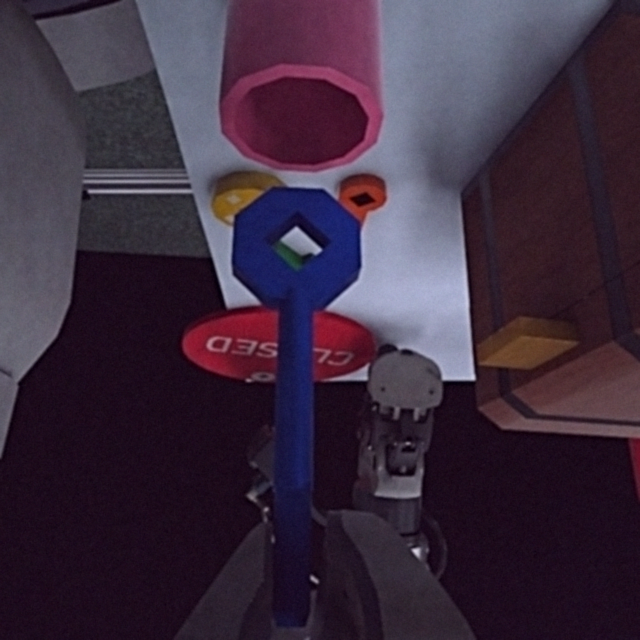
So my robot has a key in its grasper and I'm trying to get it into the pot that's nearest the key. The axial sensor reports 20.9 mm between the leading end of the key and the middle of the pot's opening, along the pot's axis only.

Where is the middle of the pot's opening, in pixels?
[300, 125]
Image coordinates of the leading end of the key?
[297, 195]
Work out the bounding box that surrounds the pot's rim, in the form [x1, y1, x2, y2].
[233, 76, 368, 164]
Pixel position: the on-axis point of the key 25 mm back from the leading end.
[296, 274]
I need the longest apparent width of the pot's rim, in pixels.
136
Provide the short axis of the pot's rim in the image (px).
89
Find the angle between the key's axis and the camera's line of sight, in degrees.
55
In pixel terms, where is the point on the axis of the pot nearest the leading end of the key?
[298, 186]
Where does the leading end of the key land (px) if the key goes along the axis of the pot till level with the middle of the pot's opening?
[299, 134]
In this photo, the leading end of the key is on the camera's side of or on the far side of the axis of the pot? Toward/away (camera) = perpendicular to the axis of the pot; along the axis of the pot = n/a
far side
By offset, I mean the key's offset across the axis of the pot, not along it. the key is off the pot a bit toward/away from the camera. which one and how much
away, 4.0 mm
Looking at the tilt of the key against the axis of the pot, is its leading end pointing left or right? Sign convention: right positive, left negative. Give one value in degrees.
-1
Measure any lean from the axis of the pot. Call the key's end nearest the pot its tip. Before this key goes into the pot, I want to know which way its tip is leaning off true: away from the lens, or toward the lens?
Away from the lens
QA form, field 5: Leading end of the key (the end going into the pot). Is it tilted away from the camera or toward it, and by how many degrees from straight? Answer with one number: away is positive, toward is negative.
2°
